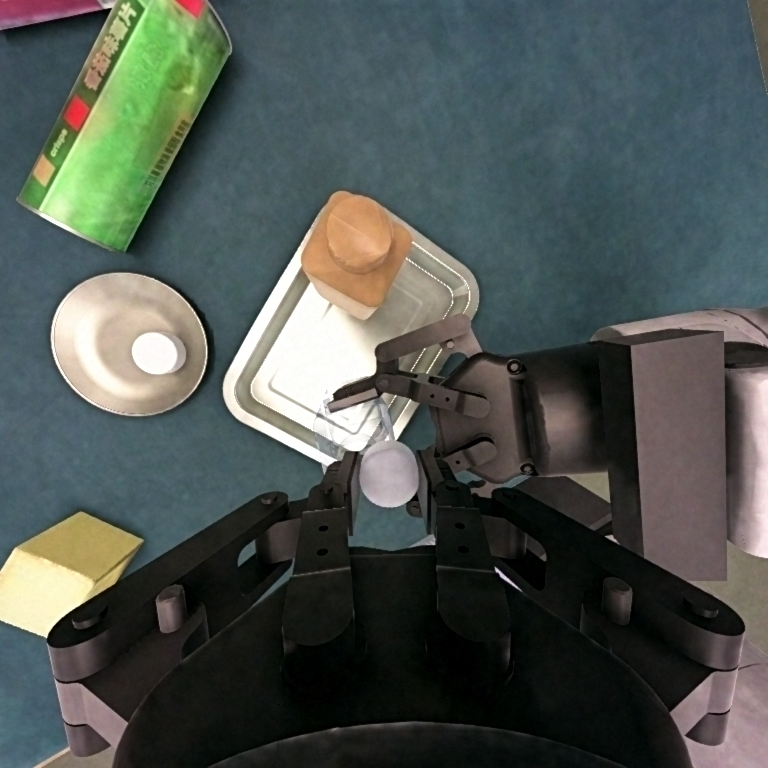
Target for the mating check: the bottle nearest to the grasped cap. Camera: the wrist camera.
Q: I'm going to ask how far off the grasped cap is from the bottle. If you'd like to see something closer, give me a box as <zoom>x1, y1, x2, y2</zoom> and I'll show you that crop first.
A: <zoom>270, 350, 470, 550</zoom>
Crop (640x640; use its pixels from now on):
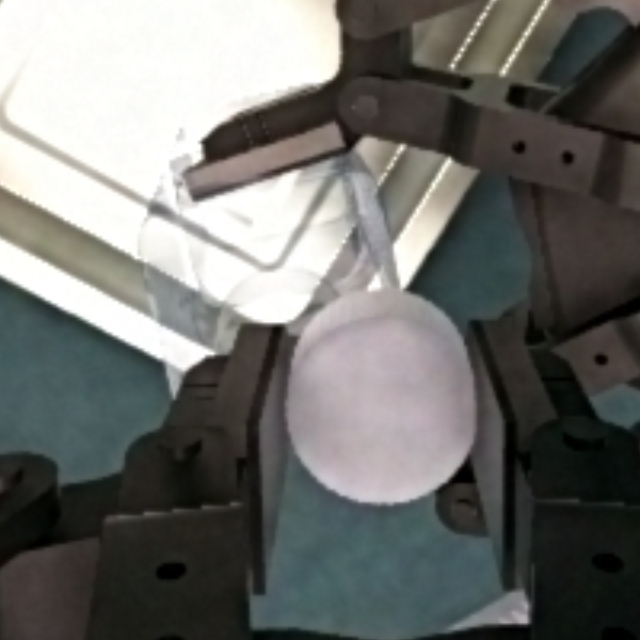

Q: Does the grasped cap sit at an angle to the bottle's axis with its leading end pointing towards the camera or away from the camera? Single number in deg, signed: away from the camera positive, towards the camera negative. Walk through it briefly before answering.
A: Leading end at (380, 375)
10 mm back along its center line: (382, 399)
If it were straight, that would be at (389, 402)
The difference has a component of 4.7 px towards the camera
At about 6.15 px/mm, that's 4.7 / 6.15 = 0.8 mm
Its tail end leans asin(0.8 / 10) = 5° that way, so its leading end points away from the camera
Answer: 5

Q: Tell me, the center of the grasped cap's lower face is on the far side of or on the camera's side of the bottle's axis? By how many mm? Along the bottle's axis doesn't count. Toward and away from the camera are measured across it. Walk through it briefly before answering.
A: Leading end at (380, 375), bottle at (282, 324)
Gap along the axis ≈ 23.1 mm
Pushed straight on, it lands at (364, 324)
Its miss has a component of 19.3 px away from the camera
Scale that way ≈ 5.16 px/mm
Offset = 19.3 / 5.16 = 3.7 mm
Answer: 3.7 mm to the far side

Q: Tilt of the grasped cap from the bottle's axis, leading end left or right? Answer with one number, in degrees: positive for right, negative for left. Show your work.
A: Leading end at (380, 375)
10 mm back along its center line: (382, 399)
If it were straight, that would be at (389, 402)
The difference has a component of 6.7 px left
At about 6.56 px/mm, that's 6.7 / 6.56 = 1.0 mm
Its tail end leans asin(1.0 / 10) = 6° that way, so its leading end points right
Answer: 6

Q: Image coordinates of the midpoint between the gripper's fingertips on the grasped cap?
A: (378, 397)

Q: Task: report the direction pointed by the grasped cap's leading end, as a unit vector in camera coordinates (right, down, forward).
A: [0.00, -0.09, 1.00]
